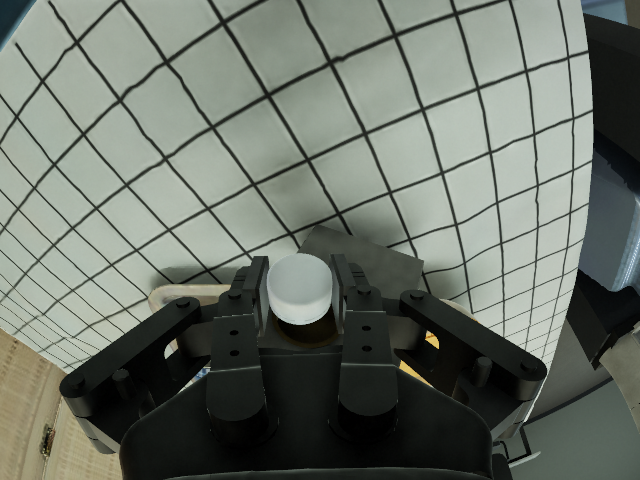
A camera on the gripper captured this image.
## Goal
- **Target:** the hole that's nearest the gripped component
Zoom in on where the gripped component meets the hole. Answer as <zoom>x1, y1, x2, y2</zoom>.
<zoom>230, 240, 370, 380</zoom>
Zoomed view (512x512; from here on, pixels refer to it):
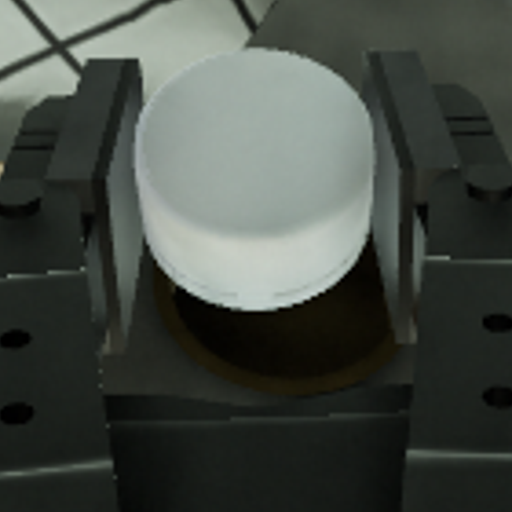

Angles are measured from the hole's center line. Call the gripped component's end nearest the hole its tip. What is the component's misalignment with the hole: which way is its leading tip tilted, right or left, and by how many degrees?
Right, 5 degrees

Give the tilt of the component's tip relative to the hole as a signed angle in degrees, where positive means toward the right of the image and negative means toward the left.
+5°

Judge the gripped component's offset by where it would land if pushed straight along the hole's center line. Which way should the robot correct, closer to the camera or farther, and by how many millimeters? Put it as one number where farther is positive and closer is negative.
-1 mm

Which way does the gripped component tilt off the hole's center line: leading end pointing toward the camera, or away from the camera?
away

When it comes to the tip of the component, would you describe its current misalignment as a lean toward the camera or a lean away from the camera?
Away

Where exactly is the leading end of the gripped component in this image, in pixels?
[256, 210]

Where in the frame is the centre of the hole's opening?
[286, 280]

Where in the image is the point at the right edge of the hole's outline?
[401, 295]

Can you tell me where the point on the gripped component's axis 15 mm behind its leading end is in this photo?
[254, 144]

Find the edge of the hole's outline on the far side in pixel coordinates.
[297, 193]

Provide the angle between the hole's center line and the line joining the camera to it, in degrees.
36 degrees

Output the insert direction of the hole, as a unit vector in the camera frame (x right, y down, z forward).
[-0.12, 0.76, 0.64]

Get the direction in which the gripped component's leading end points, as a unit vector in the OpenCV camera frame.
[-0.03, 0.69, 0.73]

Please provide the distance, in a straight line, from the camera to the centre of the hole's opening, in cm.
17.1 cm

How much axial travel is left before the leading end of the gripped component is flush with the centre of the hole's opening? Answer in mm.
13 mm

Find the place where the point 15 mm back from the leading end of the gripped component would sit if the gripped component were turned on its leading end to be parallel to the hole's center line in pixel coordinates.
[265, 135]

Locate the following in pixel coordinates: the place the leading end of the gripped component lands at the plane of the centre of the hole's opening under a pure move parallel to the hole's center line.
[249, 267]

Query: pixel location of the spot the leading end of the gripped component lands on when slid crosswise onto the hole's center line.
[295, 223]

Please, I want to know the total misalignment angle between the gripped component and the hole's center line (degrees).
8 degrees

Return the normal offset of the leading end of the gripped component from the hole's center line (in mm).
6 mm
